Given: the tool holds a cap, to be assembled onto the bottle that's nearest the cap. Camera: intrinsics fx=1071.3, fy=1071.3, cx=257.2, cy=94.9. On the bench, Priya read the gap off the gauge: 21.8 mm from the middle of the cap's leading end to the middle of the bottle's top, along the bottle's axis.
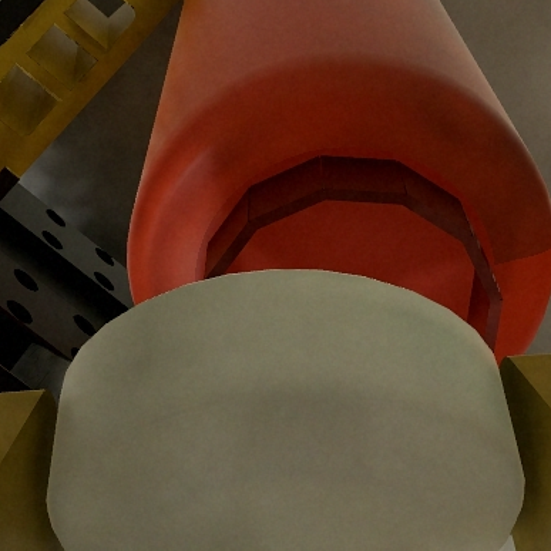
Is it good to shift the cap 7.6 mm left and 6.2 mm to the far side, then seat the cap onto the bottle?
No. That move goes the wrong way. Tilt the cap's back end 21° to the near side, pivoting on its leading end. Move the cap 7.6 mm right and 6.2 mm to the far side. Then slide it straight on.
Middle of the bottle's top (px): (349, 323)
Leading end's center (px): (281, 401)
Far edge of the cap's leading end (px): (294, 509)
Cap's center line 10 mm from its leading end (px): (285, 502)
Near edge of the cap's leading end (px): (263, 259)
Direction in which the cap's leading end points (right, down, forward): [-0.02, -0.66, 0.75]
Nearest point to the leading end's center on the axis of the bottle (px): (366, 450)
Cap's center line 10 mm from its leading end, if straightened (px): (282, 474)
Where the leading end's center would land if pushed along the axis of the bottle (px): (278, 280)
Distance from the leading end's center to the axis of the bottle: 9.8 mm
